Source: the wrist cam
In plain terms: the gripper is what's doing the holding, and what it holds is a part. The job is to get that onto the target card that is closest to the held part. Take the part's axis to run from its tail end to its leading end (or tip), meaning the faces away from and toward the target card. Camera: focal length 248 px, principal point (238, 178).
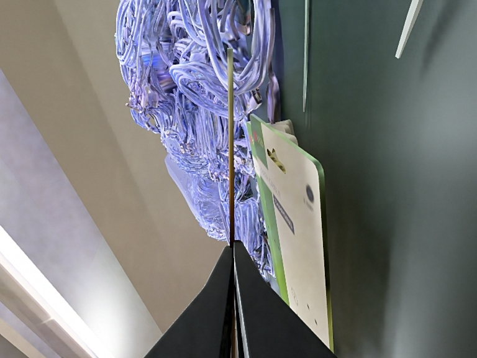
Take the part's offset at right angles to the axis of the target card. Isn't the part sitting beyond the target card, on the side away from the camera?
No
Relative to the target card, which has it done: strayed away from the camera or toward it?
toward
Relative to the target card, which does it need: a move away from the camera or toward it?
away
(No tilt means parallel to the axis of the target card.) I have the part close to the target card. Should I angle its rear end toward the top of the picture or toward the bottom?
Bottom
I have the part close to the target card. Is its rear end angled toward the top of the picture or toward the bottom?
Top
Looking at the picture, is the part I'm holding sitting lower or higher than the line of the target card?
higher
